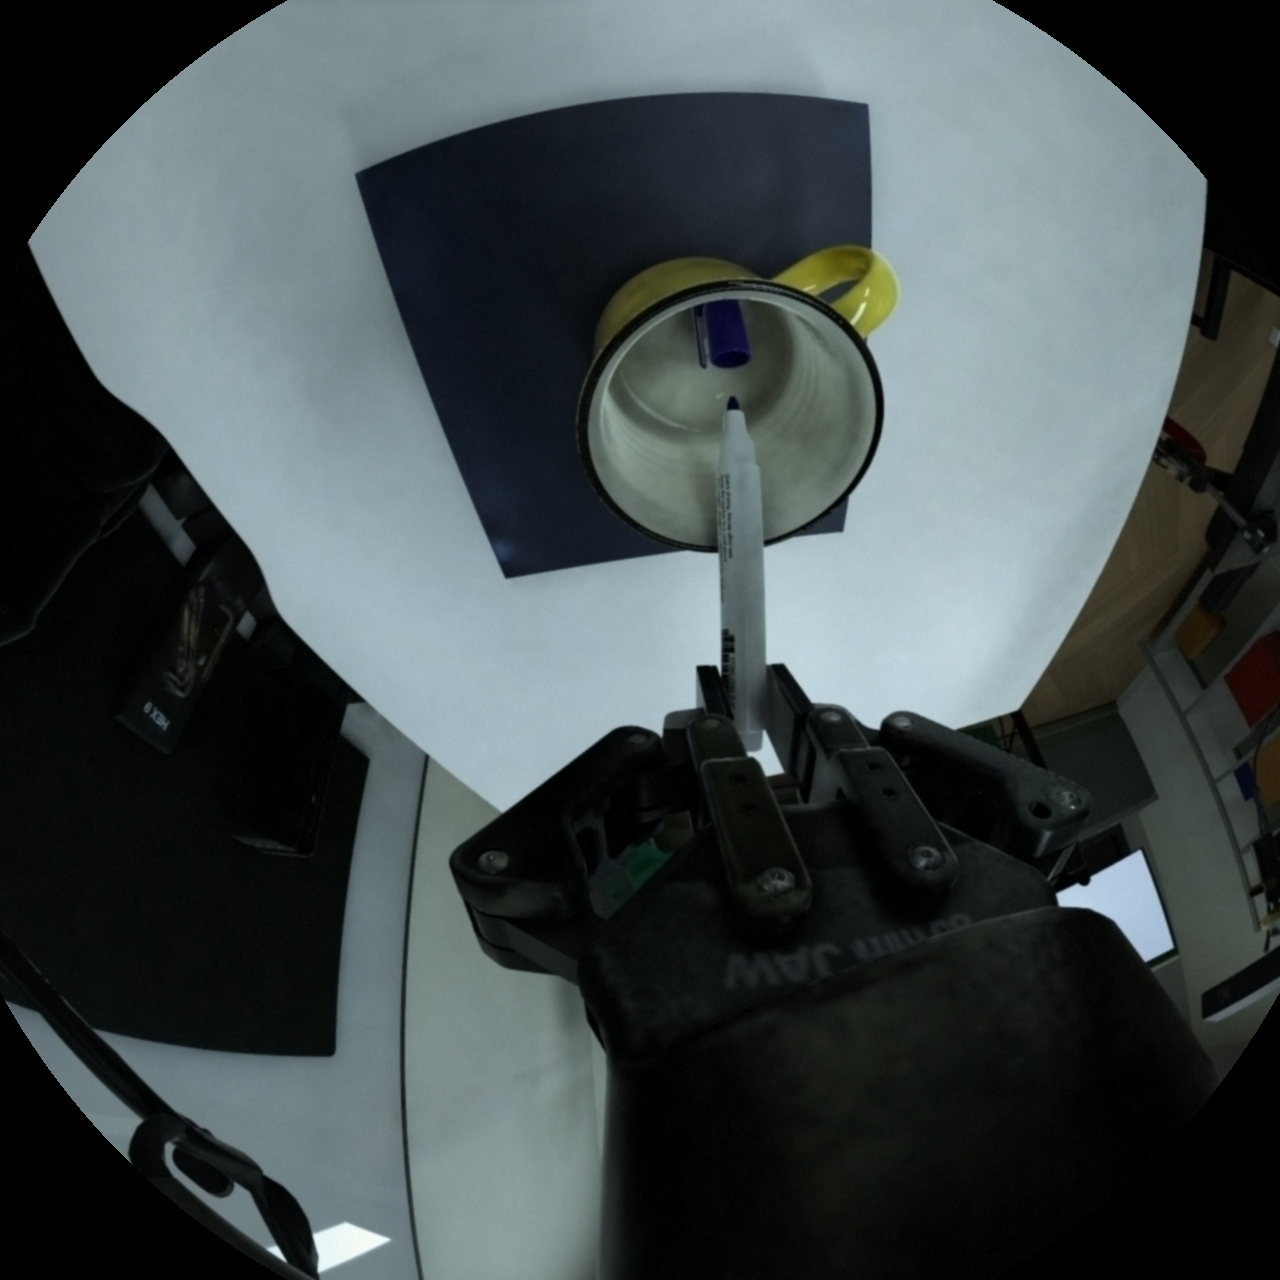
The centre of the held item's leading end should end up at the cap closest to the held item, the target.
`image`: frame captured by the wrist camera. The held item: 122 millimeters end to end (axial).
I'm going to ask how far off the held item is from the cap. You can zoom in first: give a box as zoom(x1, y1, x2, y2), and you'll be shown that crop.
zoom(640, 310, 830, 500)
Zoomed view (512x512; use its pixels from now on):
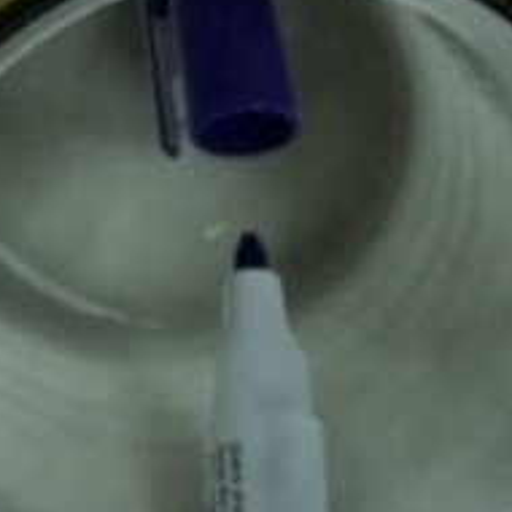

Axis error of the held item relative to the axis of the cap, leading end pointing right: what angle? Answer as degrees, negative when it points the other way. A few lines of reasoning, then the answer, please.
Leading end at x=248, y=232
30 mm back along its center line: x=262, y=440
If it were straight, that would be at x=279, y=444
The difference has a component of 15.5 px left
At about 7.88 px/mm, that's 15.5 / 7.88 = 2.0 mm
Its back end leans asin(2.0 / 30) = 4° that way, so its leading end points right
So: +4

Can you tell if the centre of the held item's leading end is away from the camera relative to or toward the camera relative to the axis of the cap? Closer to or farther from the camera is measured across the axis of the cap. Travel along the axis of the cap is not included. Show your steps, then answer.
Leading end at x=248, y=232, cap at x=246, y=133
Gap along the axis ≈ 16.9 mm
Pushed straight in, it lands at x=230, y=123
Its miss has a component of 11.7 px toward the camera
Scale that way ≈ 3.33 px/mm
Offset = 11.7 / 3.33 = 3.5 mm
So: toward

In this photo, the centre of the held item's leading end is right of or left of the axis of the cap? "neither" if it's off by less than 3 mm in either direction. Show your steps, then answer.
Leading end at x=248, y=232, cap at x=246, y=133
Gap along the axis ≈ 16.9 mm
Pushed straight in, it lands at x=230, y=123
Its miss has a component of 13.6 px left
Scale that way ≈ 7.3 px/mm
Offset = 13.6 / 7.3 = 1.9 mm
So: neither

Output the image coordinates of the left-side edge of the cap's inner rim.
x=198, y=139

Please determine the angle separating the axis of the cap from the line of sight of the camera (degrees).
62
